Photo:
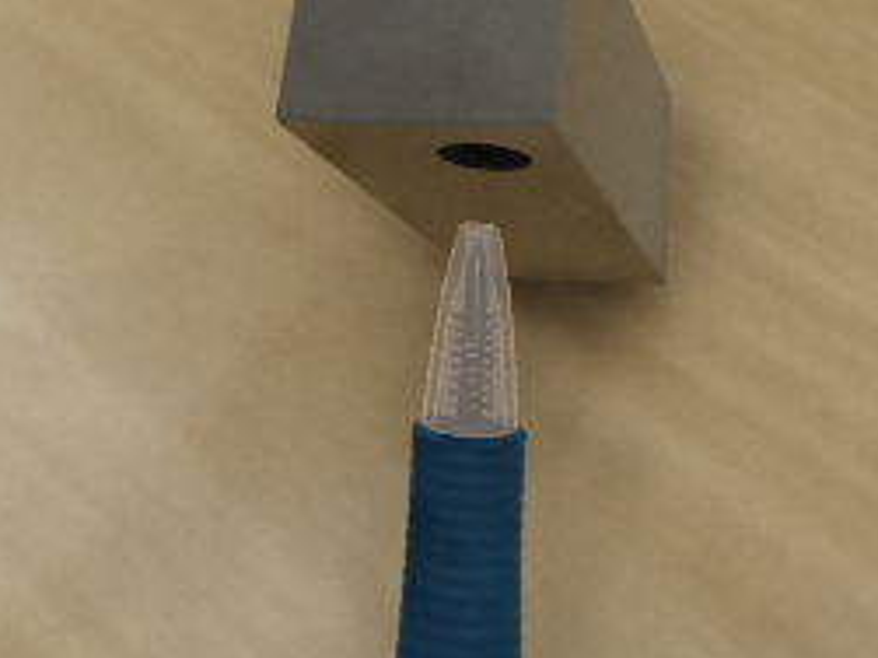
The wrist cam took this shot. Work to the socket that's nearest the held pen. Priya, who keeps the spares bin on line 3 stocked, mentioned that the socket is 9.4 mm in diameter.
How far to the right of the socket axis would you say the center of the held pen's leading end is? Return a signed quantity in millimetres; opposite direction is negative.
0.0
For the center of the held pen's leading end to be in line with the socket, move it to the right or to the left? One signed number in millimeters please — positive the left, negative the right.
0.0
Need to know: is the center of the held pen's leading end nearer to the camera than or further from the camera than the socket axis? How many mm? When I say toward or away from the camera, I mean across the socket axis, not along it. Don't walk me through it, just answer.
further, 0.3 mm
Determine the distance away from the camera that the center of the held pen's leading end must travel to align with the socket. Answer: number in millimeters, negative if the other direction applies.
-0.3
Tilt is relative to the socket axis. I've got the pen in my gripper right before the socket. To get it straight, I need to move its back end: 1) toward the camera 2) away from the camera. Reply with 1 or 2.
1
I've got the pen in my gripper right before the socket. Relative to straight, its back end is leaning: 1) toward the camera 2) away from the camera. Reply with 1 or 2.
2
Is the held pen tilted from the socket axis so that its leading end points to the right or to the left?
left
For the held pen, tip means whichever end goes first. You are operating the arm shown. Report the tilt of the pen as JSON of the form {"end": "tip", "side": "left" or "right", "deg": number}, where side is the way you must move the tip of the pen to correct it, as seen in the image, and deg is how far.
{"end": "tip", "side": "right", "deg": 3.0}
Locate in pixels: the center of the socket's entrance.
(484, 157)
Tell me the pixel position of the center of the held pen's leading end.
(478, 225)
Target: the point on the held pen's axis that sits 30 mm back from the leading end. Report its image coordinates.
(466, 558)
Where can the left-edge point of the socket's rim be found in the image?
(436, 152)
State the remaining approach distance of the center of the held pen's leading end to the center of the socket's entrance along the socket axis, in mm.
6.5 mm
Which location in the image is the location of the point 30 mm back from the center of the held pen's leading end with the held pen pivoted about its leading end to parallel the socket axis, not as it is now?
(447, 578)
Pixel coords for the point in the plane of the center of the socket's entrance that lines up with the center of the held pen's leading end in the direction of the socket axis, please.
(484, 158)
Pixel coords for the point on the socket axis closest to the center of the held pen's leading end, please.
(478, 224)
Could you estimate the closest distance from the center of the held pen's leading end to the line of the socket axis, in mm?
0.3 mm
